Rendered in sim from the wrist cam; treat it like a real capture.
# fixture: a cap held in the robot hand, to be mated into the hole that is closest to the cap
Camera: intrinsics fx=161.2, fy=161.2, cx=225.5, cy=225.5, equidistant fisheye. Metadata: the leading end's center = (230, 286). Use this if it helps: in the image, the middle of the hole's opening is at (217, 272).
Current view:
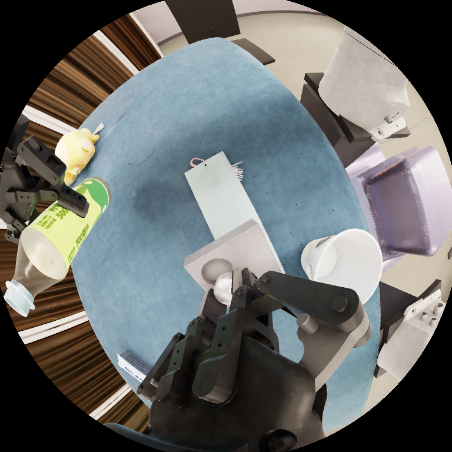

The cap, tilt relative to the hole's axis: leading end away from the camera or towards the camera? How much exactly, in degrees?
away, 16°
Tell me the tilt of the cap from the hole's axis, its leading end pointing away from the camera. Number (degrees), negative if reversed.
16
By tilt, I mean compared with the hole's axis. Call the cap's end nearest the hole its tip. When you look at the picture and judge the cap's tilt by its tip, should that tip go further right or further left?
The tip should go further left.
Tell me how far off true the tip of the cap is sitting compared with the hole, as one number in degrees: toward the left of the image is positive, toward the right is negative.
-14°
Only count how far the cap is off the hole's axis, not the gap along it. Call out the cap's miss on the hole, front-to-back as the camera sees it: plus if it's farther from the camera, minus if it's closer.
+11 mm
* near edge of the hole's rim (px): (214, 258)
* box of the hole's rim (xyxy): [201, 258, 234, 284]
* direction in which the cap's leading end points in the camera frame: [0.14, -0.11, 0.98]
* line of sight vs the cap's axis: 28°
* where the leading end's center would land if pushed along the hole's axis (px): (228, 279)
